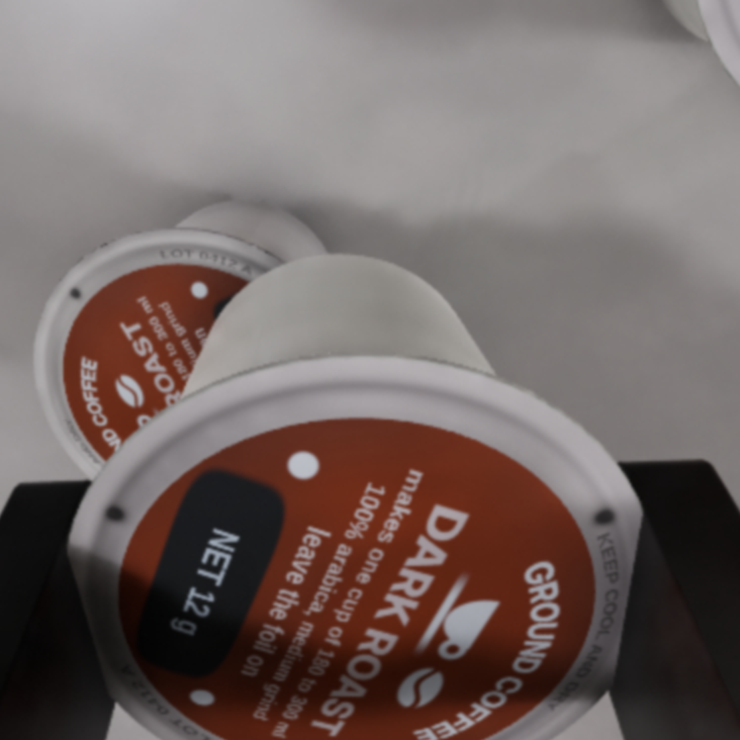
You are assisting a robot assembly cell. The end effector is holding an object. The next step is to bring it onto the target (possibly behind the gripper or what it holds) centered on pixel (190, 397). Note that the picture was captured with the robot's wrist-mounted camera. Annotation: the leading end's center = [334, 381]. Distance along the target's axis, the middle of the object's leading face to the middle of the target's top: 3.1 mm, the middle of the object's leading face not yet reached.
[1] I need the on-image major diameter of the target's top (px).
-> 294 px
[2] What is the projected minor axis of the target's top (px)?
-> 247 px
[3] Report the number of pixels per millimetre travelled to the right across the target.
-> 6.7
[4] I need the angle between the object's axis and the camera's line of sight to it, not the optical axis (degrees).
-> 27.6°
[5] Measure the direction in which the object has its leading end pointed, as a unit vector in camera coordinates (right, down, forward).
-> [0.05, -0.50, 0.86]
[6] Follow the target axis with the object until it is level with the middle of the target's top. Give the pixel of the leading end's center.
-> [336, 371]
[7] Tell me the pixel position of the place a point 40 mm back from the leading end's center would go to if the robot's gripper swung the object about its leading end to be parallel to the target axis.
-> [298, 574]
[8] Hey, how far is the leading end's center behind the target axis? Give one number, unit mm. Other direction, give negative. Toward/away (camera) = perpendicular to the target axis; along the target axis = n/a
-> -12.4
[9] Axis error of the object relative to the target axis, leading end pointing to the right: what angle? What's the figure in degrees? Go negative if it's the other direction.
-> -6.5
